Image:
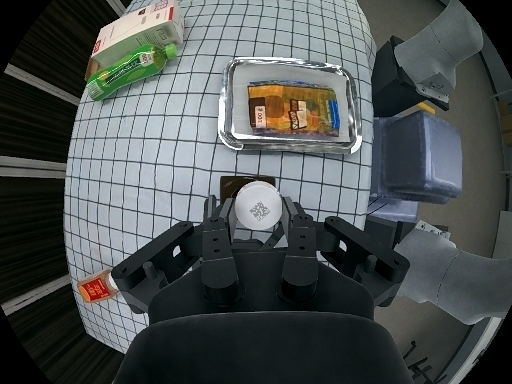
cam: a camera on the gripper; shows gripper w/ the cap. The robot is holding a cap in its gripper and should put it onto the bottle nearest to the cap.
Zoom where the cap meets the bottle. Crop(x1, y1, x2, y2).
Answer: crop(220, 140, 330, 250)
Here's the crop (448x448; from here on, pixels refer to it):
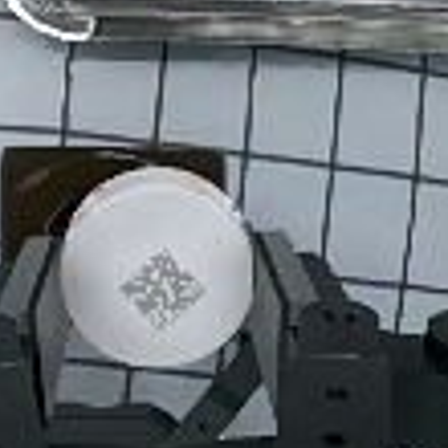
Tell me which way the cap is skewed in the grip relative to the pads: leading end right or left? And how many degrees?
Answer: 0°
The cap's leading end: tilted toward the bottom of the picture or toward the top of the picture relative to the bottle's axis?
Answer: Up
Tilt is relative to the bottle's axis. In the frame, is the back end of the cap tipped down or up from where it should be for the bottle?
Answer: down
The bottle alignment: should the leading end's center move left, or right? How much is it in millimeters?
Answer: Left, 10.5 mm
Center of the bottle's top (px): (107, 257)
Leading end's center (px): (157, 259)
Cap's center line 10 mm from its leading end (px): (157, 276)
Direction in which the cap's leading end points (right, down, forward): [0.01, -0.26, 0.97]
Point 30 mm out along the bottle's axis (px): (101, 271)
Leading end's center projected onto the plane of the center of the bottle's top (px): (156, 256)
